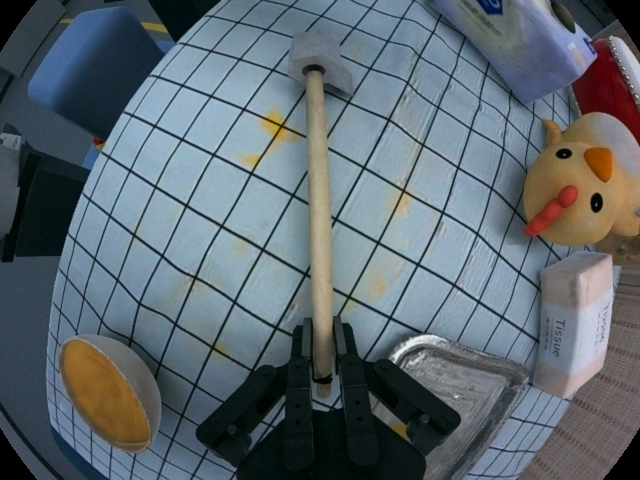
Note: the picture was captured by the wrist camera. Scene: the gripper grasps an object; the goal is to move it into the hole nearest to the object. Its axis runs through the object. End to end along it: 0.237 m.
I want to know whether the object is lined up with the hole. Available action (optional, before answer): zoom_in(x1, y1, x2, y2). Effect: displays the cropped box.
zoom_in(250, 40, 350, 140)
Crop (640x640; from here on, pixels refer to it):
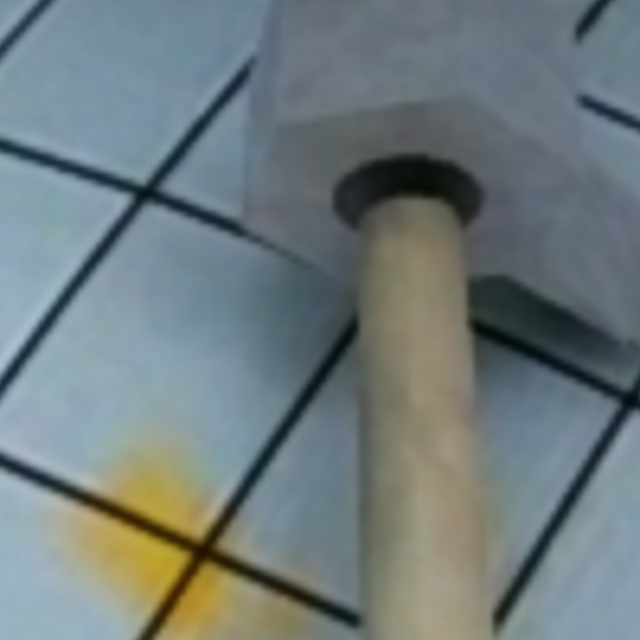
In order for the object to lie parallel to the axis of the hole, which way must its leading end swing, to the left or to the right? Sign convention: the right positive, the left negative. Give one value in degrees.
+1.3
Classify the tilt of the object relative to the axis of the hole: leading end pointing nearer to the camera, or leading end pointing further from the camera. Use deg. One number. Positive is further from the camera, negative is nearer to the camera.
-1.1
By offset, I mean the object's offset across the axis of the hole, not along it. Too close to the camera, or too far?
Too far.
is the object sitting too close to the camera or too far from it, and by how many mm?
too far from the camera, 3.4 mm
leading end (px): [409, 219]
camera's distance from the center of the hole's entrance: 20.3 cm
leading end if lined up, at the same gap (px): [408, 201]
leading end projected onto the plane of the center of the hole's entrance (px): [409, 218]
